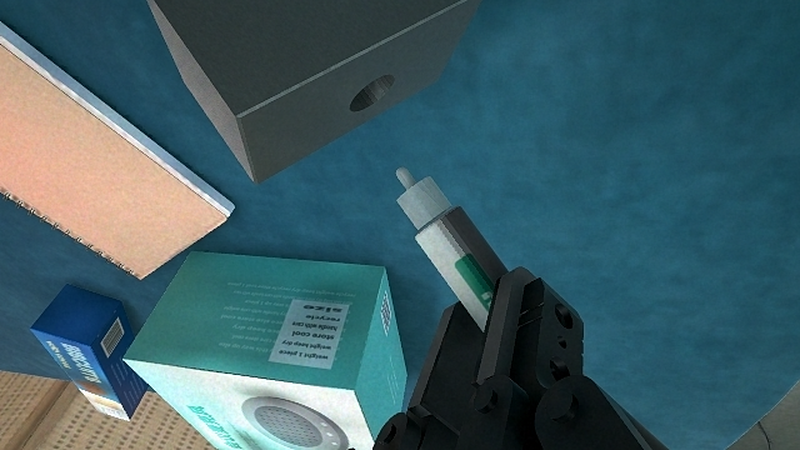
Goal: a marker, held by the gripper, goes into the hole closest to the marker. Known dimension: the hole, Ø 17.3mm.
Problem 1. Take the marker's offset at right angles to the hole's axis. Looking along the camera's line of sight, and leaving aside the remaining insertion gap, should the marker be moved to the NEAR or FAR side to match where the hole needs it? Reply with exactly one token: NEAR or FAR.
FAR
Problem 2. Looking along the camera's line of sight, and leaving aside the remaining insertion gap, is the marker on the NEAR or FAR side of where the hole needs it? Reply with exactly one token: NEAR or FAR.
NEAR
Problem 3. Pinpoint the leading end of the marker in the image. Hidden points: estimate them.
[398, 168]
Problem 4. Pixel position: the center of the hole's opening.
[372, 93]
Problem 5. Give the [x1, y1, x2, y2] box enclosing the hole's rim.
[349, 74, 394, 111]
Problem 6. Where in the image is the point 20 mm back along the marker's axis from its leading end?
[438, 223]
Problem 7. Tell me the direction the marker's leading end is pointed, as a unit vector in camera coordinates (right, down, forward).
[-0.58, -0.81, 0.07]
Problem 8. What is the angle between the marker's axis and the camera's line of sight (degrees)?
80
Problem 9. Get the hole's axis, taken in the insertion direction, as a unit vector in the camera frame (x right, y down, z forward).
[-0.58, -0.81, 0.06]
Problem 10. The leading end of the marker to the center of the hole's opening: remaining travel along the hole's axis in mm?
25.2 mm
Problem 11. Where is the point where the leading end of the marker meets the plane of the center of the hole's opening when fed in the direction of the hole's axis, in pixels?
[349, 100]
